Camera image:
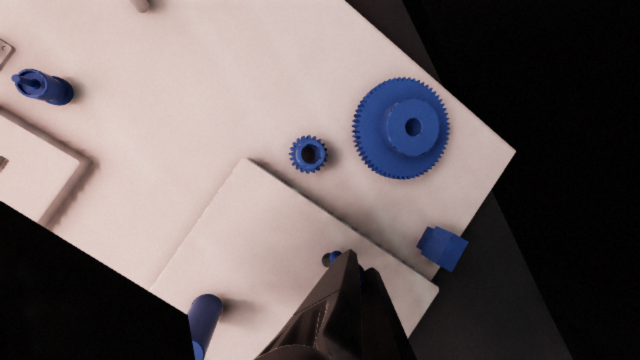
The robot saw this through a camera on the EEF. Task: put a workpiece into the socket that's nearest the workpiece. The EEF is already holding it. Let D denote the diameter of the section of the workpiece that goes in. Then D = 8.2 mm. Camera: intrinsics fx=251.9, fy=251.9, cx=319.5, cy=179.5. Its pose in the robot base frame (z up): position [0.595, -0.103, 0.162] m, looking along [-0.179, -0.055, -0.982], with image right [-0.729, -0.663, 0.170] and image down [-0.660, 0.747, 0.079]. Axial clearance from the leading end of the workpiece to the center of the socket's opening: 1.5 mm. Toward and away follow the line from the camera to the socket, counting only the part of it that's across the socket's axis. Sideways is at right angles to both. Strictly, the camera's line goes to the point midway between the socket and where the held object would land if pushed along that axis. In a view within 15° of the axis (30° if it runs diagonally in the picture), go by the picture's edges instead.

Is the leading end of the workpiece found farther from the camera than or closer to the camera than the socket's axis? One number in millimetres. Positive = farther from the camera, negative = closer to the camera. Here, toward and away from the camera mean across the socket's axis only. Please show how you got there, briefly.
Leading end at (335, 257), socket at (329, 260)
Gap along the axis ≈ 1.5 mm
Pushed straight in, it lands at (335, 256)
Its miss has a component of 0.6 px closer to the camera
Scale that way ≈ 1.59 px/mm
Offset = 0.6 / 1.59 = 0.4 mm
=> -0.4
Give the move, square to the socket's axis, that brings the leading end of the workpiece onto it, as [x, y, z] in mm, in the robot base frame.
[1.0, 4.1, 0.0]
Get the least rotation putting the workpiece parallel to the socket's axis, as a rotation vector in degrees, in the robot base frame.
[-4, 1, 0]
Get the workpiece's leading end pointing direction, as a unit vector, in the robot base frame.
[0.02, 0.08, -1.00]
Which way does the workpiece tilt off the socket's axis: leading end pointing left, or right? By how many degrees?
Can't tell exactly from this view: somewhere between 28° left and 10° right. I'd look again from closer, or from another side.
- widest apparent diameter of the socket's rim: 15 px
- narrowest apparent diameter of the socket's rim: 14 px
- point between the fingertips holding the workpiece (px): (354, 262)
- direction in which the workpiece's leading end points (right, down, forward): [-0.23, -0.04, 0.97]
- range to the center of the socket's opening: 15.7 cm
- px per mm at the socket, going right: 1.7
